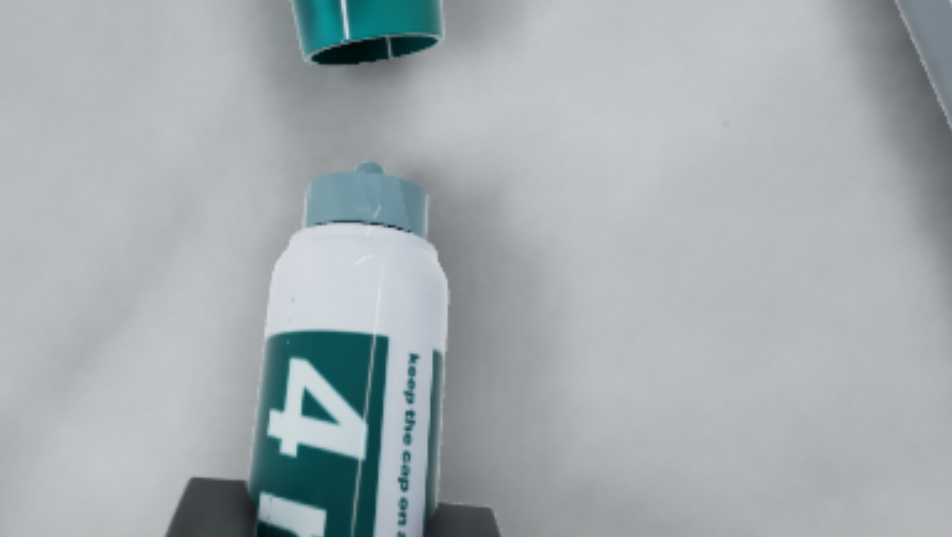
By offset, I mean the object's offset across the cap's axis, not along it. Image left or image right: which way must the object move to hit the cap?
Image right
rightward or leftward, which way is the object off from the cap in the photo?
leftward
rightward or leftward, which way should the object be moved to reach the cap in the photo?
rightward
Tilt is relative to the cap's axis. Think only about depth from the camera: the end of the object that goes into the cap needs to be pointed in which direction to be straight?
Toward the camera
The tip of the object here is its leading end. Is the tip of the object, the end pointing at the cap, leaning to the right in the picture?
Yes
